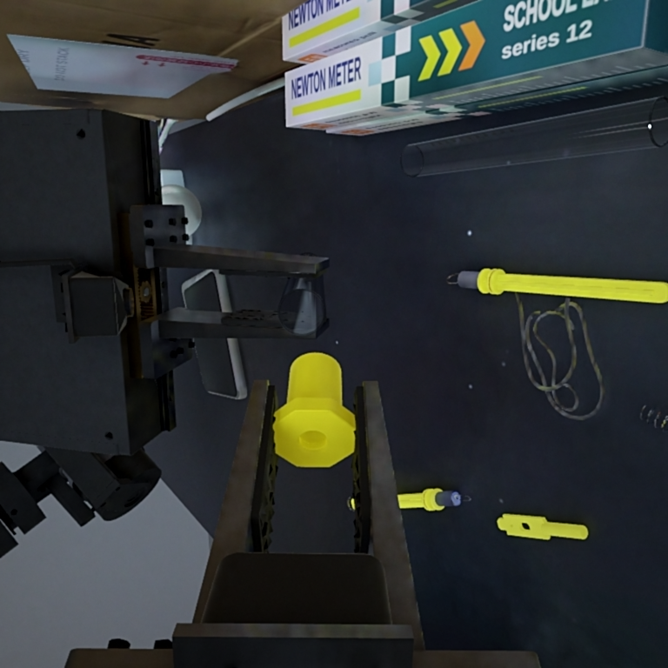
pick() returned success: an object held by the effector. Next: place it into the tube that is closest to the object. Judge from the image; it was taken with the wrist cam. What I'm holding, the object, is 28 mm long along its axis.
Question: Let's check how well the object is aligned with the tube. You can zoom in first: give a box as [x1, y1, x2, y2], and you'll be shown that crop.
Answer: [240, 210, 480, 450]
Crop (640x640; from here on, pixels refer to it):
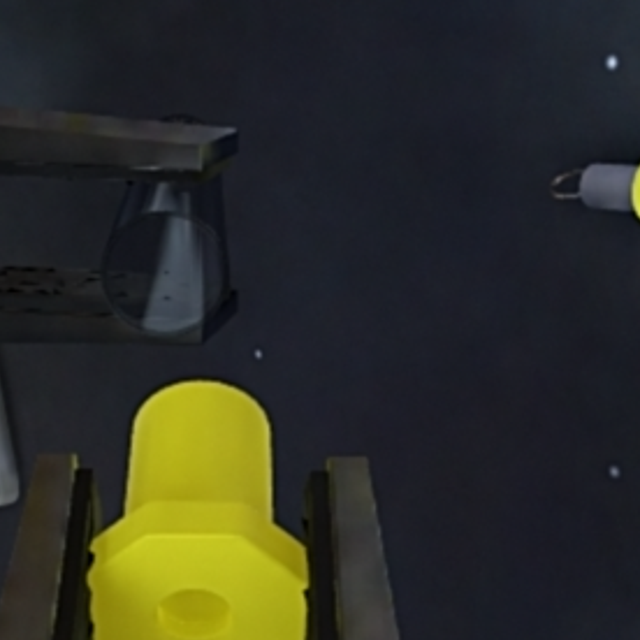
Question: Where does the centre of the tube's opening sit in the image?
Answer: [165, 274]
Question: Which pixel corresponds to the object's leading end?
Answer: [201, 431]
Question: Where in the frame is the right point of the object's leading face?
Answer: [269, 431]
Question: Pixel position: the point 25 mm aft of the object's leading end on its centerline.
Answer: [195, 590]
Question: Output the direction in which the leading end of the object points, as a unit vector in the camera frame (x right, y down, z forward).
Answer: [0.00, -0.62, 0.79]
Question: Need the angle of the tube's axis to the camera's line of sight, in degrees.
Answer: 12 degrees
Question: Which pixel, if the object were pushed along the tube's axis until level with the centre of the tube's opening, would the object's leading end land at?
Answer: [201, 340]
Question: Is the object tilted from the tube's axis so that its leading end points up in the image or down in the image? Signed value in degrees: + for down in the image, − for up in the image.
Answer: -24
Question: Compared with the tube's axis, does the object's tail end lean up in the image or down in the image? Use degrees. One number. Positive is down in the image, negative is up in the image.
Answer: 24
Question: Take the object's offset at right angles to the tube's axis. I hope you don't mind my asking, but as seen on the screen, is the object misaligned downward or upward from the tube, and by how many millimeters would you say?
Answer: Downward, 9.9 mm
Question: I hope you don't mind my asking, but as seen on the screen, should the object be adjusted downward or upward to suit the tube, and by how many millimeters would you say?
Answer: Upward, 9.9 mm
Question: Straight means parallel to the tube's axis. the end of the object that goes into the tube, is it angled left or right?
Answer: right
